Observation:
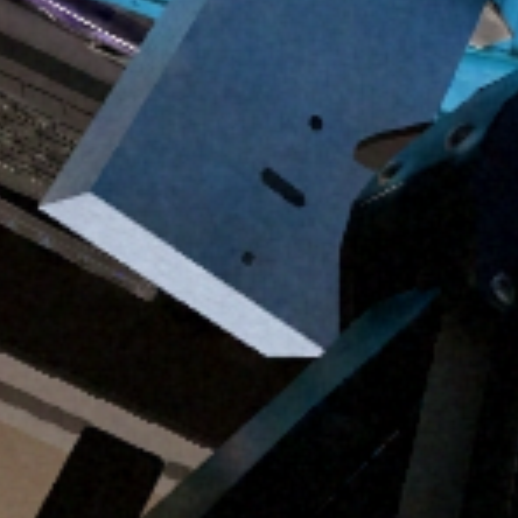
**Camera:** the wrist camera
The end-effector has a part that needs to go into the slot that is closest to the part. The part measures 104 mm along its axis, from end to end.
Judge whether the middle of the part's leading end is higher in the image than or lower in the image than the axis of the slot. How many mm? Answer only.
2.3 mm higher
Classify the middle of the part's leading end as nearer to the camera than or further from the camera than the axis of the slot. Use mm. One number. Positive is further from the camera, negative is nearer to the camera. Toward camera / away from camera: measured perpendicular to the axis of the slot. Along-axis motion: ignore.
2.9
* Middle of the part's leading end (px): [362, 159]
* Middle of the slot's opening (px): [283, 188]
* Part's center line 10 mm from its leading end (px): [388, 153]
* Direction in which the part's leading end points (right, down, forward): [-0.56, 0.17, 0.81]
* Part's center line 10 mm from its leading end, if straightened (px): [392, 152]
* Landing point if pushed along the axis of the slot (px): [291, 175]
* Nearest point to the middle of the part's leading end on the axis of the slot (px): [353, 173]
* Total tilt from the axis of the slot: 5°
